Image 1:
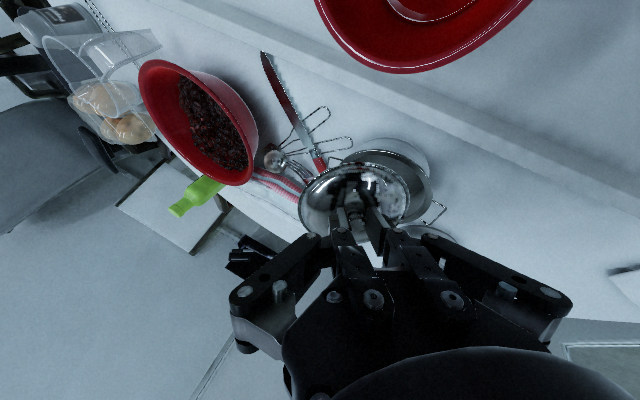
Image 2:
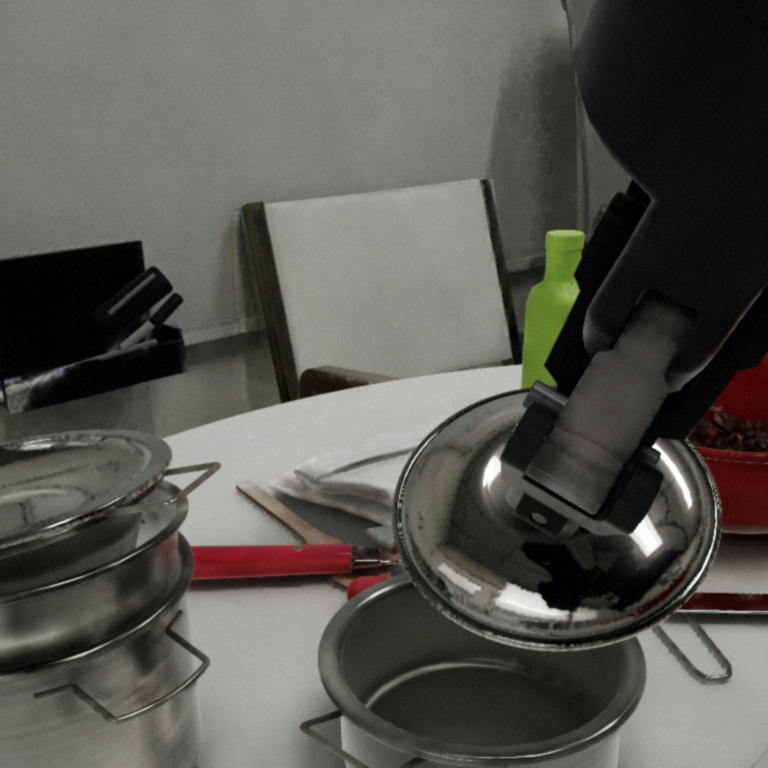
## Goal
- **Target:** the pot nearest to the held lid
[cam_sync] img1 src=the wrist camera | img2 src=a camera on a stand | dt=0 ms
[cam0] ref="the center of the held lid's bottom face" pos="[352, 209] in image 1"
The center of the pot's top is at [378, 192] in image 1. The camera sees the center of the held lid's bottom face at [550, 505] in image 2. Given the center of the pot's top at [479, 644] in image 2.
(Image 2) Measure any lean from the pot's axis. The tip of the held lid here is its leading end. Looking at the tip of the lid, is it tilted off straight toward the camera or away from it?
Away
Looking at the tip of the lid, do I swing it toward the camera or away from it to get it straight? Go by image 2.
Toward
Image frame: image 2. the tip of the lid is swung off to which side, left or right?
right
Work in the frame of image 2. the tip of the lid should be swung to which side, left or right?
left
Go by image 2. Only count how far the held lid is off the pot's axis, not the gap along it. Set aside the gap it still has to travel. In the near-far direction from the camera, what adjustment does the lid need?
Move it nearer the camera.
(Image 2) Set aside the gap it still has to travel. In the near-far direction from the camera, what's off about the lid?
It's too far from the camera.
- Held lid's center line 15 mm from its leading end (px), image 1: [354, 221]
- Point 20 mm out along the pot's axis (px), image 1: [372, 205]
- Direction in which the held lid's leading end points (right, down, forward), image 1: [-0.01, -0.65, 0.76]
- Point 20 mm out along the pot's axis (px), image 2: [479, 588]
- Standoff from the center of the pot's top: 45.8 mm
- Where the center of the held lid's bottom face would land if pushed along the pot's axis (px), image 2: [545, 638]
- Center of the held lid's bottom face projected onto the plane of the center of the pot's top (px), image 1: [367, 177]
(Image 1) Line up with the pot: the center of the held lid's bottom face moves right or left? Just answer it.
Right
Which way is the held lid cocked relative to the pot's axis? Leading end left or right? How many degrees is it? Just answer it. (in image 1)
Left, 25°
